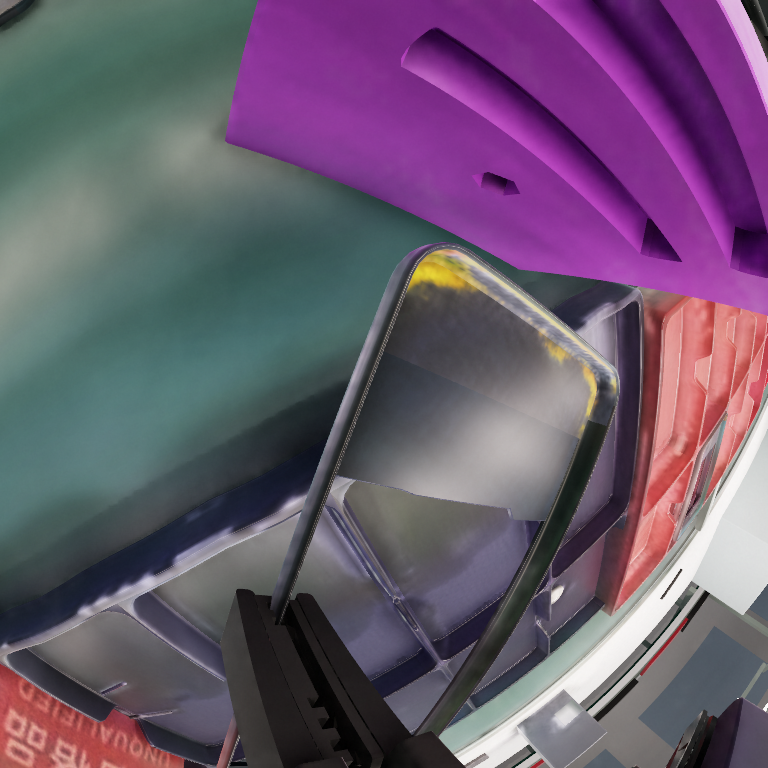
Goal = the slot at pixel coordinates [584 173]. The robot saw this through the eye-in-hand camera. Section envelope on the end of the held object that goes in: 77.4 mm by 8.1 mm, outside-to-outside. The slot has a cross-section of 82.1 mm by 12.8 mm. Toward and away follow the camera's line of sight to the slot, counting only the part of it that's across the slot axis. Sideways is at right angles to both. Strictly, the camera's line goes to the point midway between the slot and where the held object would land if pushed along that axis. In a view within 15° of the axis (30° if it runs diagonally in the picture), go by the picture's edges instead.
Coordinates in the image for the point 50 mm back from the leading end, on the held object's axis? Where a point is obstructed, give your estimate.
(468, 528)
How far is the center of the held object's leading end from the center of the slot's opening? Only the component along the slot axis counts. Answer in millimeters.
28.3 mm
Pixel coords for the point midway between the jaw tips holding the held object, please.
(265, 620)
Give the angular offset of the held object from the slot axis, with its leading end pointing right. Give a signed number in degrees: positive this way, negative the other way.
-1
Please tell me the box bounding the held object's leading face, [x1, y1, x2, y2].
[434, 235, 618, 367]
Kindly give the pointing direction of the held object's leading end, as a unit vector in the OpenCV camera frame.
[0.36, -0.93, -0.01]
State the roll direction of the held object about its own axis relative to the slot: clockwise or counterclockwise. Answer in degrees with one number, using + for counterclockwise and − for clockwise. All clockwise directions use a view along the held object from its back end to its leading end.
0
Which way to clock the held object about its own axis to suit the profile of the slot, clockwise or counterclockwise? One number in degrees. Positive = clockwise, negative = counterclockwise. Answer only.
0
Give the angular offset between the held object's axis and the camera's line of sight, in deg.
73°
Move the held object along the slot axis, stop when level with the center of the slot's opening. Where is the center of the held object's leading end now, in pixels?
(579, 204)
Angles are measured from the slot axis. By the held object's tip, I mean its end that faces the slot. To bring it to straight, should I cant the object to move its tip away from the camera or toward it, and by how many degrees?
Tip toward the camera, 10°
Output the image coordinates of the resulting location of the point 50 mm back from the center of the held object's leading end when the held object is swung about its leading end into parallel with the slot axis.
(471, 516)
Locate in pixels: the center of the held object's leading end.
(548, 317)
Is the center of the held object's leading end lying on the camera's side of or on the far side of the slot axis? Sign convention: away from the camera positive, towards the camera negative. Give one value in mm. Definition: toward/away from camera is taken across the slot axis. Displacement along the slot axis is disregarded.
15.9
